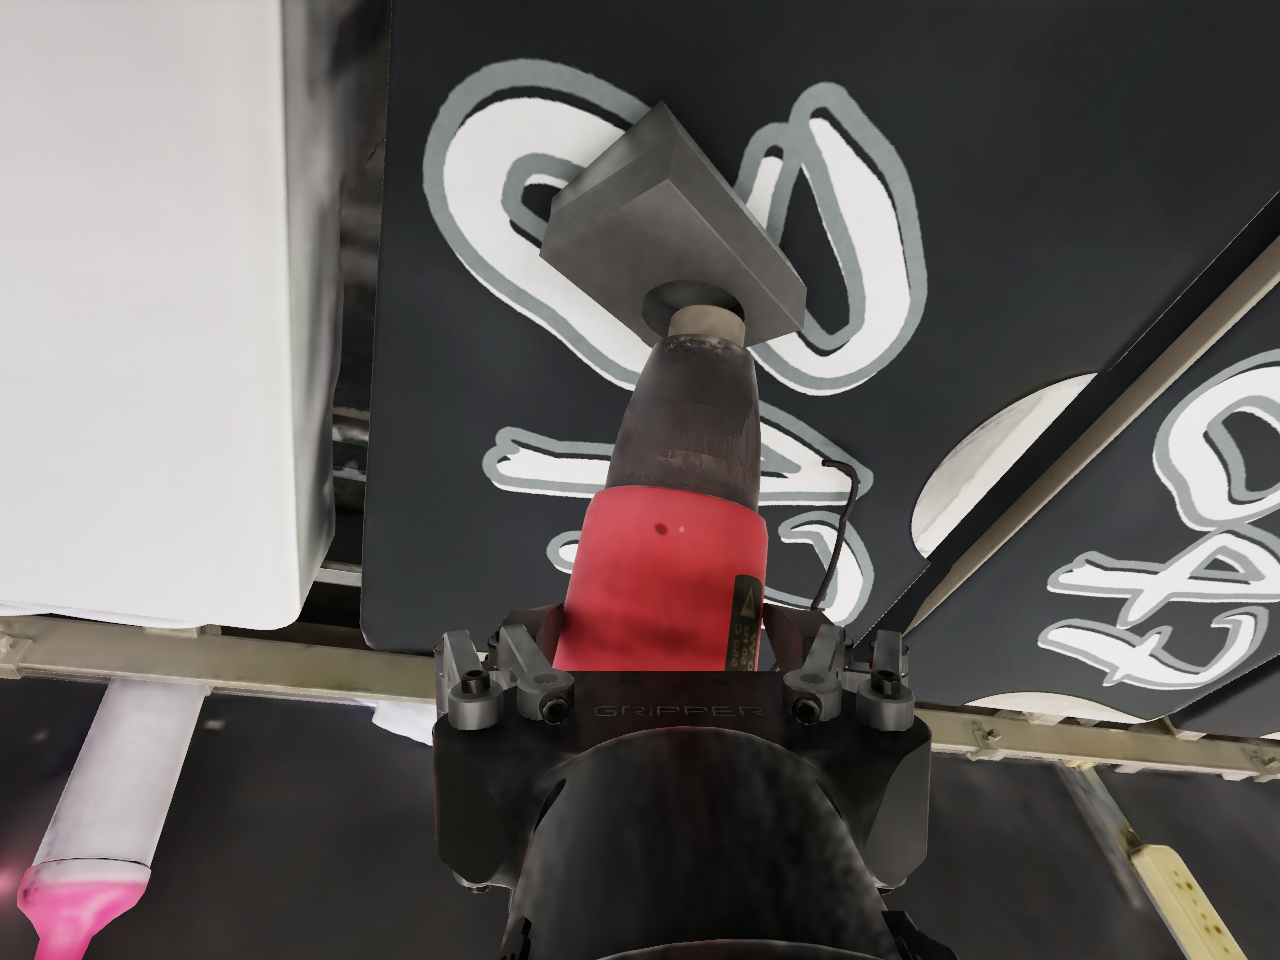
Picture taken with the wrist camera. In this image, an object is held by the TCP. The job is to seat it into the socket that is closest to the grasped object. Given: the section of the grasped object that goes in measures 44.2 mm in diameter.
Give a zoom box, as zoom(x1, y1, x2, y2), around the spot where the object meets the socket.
zoom(490, 90, 1000, 600)
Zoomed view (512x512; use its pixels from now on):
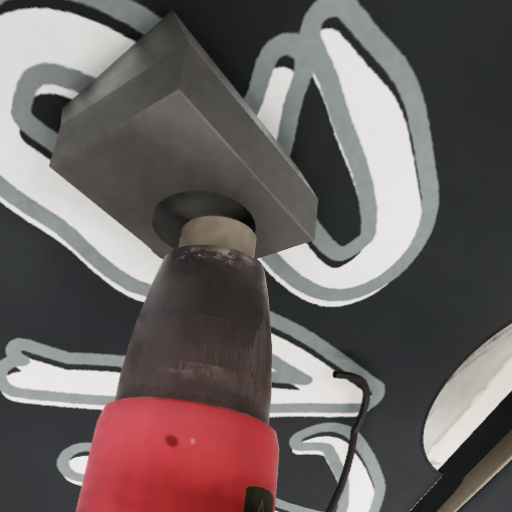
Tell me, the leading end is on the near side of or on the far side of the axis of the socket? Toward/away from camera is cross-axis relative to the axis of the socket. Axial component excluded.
near side
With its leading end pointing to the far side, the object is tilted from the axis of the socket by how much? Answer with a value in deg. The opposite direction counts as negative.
-7
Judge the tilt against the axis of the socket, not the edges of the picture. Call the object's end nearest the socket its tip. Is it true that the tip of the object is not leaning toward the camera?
No
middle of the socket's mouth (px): (202, 226)
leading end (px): (218, 235)
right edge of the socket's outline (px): (255, 233)
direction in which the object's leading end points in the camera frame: [0.17, -0.96, 0.24]
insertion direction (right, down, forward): [0.17, -0.92, 0.37]
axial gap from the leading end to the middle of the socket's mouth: 10.1 mm
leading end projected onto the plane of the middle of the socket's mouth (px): (221, 215)
